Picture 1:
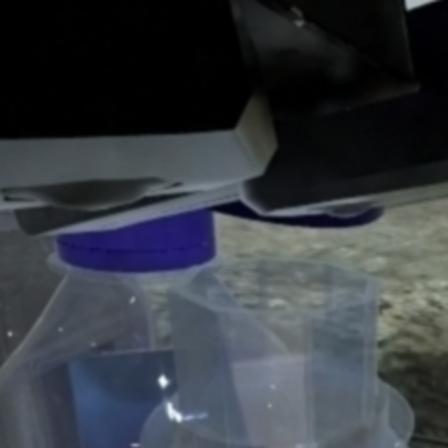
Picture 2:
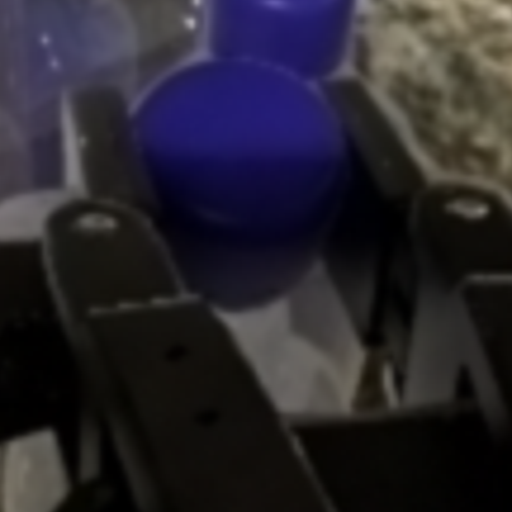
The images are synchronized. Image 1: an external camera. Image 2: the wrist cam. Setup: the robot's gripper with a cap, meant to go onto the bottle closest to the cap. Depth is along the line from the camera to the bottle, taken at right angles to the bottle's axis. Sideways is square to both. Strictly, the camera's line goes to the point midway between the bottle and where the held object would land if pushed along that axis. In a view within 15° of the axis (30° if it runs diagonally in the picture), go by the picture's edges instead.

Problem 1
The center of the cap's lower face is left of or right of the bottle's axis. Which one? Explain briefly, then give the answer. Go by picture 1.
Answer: Leading end at (259,182), bottle at (283,282)
Gap along the axis ≈ 10.8 mm
Pushed straight on, it lands at (263,270)
Its miss has a component of 18.9 px left
Scale that way ≈ 8.88 px/mm
Offset = 18.9 / 8.88 = 2.1 mm
=> Left
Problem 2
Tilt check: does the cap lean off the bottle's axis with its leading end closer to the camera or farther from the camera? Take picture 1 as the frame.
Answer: Farther
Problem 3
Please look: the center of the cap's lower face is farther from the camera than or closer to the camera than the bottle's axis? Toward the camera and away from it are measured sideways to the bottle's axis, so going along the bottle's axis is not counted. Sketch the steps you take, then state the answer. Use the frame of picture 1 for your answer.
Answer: Picture 1: leading end at (259,182), bottle at (283,282)
Picture 2: leading end at (220,221), bottle at (210,298)
Let g be the gap along the axis, d the offset away from picture 1's camera, and s the offset to the right in picture 1
s ≈ -2.1 mm
In picture 1 it looks 11.7 mm out along the axis: 0.96 g + 0.3 d = 11.7
In picture 2 it looks 10.8 mm out along the axis: 0.62 g + 0.71 d - 0.33 s = 10.8
Solving: g = 10.6 mm, d = 4.9 mm
=> Farther
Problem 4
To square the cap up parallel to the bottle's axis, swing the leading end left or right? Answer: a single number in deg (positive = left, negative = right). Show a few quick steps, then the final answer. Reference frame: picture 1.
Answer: Leading end at (259,182)
10 mm back along its center line: (269,95)
If it were straight, that would be at (255,92)
The difference has a component of 14.1 px right
At about 9.82 px/mm, that's 14.1 / 9.82 = 1.4 mm
Its top leans asin(1.4 / 10) = 8° that way, so its leading end points left
=> -8
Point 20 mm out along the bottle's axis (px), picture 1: (277,104)
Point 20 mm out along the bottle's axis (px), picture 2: (221,204)
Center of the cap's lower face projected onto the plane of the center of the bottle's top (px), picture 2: (215,270)
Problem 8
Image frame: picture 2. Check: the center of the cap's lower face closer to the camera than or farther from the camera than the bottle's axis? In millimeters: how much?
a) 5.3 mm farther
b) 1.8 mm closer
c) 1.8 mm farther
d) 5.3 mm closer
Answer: a
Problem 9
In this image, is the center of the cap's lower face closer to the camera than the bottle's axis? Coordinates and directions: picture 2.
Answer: No
